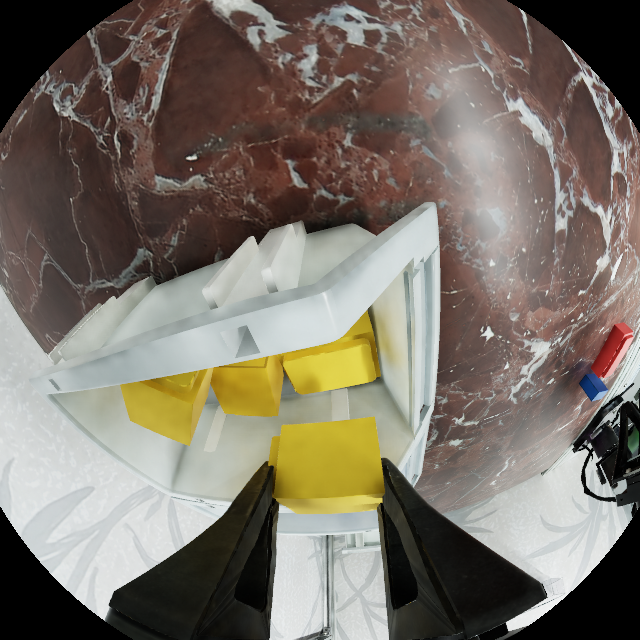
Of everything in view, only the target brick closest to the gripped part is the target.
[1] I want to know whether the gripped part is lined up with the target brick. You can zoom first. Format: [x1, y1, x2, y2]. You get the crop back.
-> [230, 310, 470, 550]
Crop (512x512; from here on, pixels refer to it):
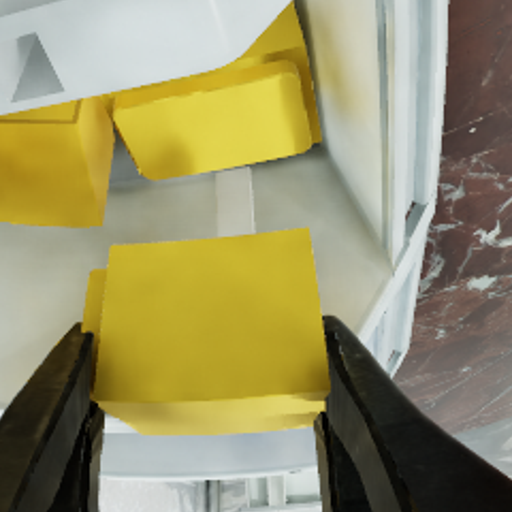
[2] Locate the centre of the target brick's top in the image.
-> (215, 133)
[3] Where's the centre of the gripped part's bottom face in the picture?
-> (219, 274)
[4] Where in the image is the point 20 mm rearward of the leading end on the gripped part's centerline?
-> (221, 362)
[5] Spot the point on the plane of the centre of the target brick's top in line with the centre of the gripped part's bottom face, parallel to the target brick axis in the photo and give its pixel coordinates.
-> (215, 169)
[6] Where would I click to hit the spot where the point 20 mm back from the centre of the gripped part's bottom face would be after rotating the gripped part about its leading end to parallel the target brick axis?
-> (222, 361)
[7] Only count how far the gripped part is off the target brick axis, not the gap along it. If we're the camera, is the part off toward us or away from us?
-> away from us
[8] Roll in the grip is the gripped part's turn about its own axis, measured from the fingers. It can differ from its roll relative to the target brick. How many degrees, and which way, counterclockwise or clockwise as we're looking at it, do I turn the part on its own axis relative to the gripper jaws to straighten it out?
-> 8 degrees clockwise
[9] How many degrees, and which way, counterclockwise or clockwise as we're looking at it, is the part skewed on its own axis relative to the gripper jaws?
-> 8 degrees counterclockwise
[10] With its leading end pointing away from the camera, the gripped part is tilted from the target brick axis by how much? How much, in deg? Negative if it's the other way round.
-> -1
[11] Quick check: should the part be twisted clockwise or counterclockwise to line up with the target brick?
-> counterclockwise
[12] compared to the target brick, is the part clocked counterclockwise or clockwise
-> clockwise
